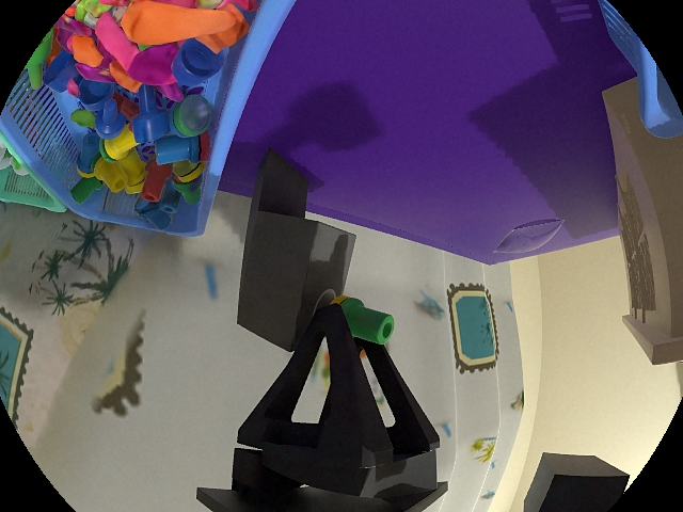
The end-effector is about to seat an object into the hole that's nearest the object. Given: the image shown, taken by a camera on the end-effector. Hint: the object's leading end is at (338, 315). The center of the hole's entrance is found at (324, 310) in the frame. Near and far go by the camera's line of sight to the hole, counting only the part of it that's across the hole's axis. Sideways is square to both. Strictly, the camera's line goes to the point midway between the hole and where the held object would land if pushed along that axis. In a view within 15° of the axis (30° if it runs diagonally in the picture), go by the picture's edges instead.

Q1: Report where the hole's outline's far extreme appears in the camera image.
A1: (332, 312)
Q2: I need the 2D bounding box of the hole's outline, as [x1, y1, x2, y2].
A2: [313, 291, 334, 328]
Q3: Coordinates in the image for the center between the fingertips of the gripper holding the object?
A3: (344, 315)
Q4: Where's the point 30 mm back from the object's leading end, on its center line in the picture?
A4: (385, 329)
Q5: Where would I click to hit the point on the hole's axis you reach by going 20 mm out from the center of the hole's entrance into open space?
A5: (355, 320)
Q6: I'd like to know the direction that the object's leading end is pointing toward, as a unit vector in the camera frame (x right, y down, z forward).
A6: [-0.75, -0.10, 0.65]
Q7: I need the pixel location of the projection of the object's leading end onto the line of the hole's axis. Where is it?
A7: (342, 316)
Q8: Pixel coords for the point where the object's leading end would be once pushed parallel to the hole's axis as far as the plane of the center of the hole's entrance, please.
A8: (320, 308)
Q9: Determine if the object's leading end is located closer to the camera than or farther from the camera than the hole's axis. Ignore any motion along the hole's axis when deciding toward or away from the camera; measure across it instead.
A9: Closer
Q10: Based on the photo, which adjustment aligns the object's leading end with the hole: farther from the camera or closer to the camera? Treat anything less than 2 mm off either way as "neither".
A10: Farther
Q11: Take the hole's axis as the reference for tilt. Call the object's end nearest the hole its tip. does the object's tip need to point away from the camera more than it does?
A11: no
